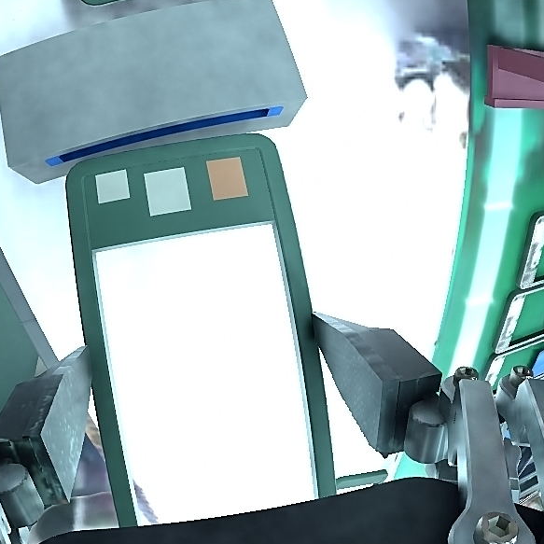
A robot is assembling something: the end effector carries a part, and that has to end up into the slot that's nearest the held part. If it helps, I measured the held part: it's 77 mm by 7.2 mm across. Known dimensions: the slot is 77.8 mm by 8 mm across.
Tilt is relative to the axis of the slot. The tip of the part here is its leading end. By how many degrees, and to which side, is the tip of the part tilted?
3° to the right

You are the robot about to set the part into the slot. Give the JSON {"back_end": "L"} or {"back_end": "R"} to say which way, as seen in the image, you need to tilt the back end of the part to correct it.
{"back_end": "R"}

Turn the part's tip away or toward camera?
toward

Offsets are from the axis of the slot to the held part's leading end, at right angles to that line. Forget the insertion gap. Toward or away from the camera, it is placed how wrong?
Too far away from the camera

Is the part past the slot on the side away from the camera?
Yes

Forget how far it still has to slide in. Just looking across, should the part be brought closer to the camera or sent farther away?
closer
